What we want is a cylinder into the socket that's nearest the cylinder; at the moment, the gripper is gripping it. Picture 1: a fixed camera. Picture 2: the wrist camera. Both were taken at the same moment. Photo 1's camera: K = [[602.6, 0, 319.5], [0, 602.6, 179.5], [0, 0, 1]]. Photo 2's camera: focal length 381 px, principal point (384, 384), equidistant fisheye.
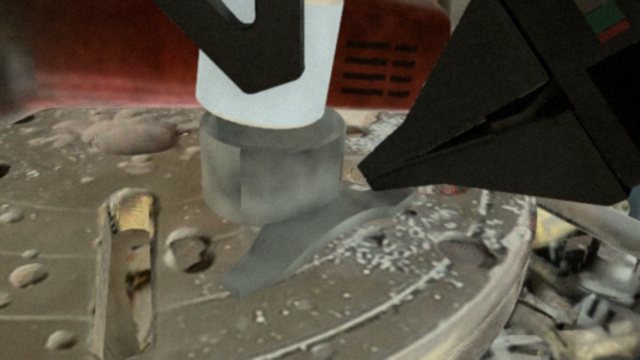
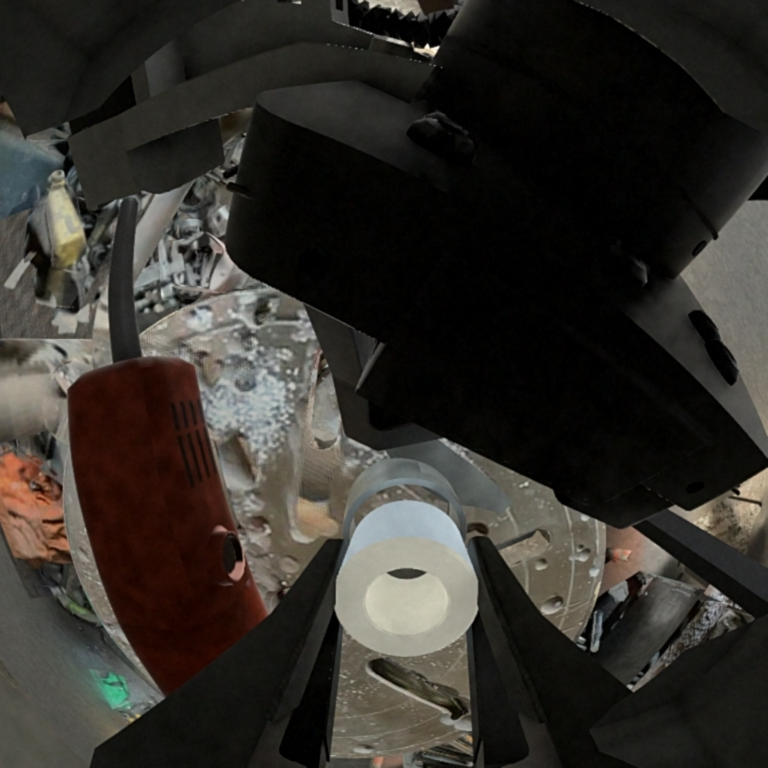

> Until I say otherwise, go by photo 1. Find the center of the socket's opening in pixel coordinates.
(273, 120)

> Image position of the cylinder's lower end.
(260, 107)

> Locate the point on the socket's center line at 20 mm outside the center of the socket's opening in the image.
(274, 49)

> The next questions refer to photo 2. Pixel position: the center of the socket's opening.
(405, 535)

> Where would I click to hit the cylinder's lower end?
(406, 551)

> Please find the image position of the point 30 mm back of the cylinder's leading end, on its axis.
(406, 600)

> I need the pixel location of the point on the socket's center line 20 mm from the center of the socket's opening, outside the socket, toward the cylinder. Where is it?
(410, 569)

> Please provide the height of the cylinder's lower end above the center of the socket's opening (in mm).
4 mm

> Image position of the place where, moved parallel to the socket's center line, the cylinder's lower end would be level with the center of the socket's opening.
(405, 545)

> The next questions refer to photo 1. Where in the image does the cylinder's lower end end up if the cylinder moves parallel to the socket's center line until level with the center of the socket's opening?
(259, 119)

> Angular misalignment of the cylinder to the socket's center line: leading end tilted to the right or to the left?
Left

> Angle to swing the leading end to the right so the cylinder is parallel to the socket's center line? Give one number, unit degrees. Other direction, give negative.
+6.9

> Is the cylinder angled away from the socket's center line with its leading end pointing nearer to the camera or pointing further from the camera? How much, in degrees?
Nearer, 3.2°

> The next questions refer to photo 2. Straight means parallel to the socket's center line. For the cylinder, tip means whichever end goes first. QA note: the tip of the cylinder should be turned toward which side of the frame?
Left

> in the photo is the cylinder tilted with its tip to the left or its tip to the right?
right
